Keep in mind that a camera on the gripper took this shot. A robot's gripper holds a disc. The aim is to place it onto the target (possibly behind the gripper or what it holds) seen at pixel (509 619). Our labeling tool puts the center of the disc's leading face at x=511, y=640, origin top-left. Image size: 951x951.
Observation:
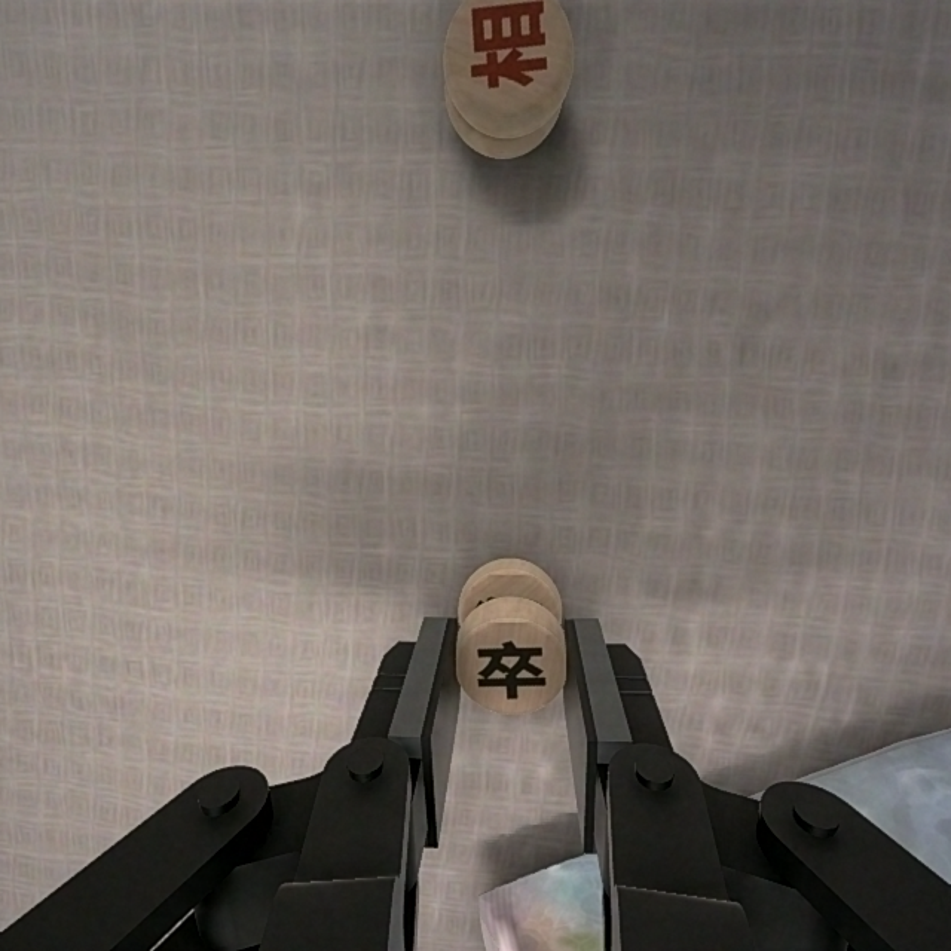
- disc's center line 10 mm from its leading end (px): x=511, y=668
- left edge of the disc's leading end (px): x=458, y=638
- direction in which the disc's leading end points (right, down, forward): [0.07, -0.30, 0.95]
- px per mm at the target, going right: 4.4
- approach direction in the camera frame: [0.07, -0.15, 0.99]
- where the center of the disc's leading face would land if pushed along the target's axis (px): x=511, y=632
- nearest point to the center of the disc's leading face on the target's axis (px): x=509, y=627
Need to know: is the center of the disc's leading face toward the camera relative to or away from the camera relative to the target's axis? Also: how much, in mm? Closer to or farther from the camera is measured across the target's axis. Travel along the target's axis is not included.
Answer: 3 mm away
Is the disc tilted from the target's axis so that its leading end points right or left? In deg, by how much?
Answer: 0.4° left
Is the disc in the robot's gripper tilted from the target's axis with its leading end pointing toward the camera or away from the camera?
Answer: toward
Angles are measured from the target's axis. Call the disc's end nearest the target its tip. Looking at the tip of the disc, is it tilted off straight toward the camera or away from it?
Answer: Toward
